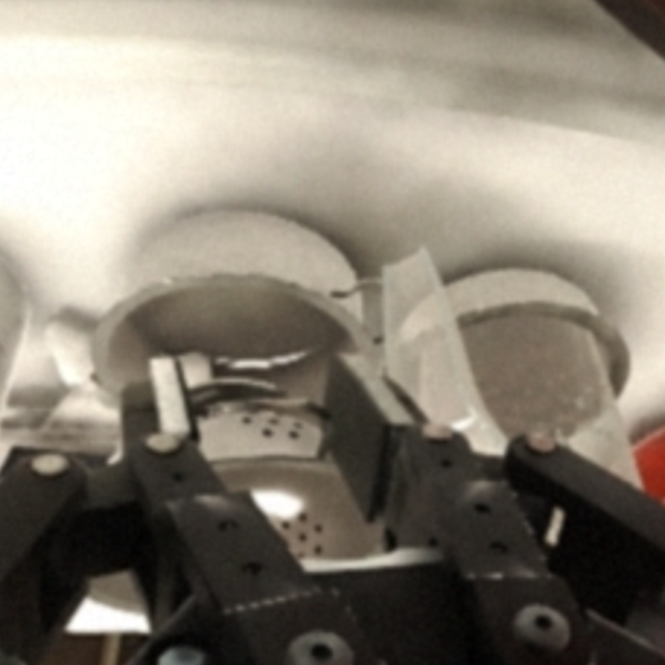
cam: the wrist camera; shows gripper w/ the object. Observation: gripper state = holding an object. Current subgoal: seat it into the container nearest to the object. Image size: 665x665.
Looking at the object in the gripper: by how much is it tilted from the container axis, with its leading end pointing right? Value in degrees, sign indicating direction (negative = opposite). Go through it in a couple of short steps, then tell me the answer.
Leading end at (216, 436)
10 mm back along its center line: (219, 463)
If it were straight, that would be at (212, 464)
The difference has a component of 6.2 px right
At about 3.33 px/mm, that's 6.2 / 3.33 = 1.9 mm
Its tail end leans asin(1.9 / 10) = 11° that way, so its leading end points left
Answer: -11
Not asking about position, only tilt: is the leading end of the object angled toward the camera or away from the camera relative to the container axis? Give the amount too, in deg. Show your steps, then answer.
Leading end at (216, 436)
10 mm back along its center line: (219, 463)
If it were straight, that would be at (212, 464)
The difference has a component of 0.9 px toward the camera
At about 1.6 px/mm, that's 0.9 / 1.6 = 0.6 mm
Its tail end leans asin(0.6 / 10) = 3° that way, so its leading end points away from the camera
Answer: 3° away
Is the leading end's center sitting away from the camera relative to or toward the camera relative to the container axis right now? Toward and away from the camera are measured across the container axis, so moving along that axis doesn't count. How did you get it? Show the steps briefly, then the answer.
Leading end at (216, 436), container at (233, 374)
Gap along the axis ≈ 32.8 mm
Pushed straight in, it lands at (224, 351)
Its miss has a component of 21.7 px toward the camera
Scale that way ≈ 1.76 px/mm
Offset = 21.7 / 1.76 = 12.3 mm
Answer: Toward
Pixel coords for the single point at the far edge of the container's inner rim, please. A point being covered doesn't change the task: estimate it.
(226, 440)
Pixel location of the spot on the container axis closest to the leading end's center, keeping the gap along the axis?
(225, 457)
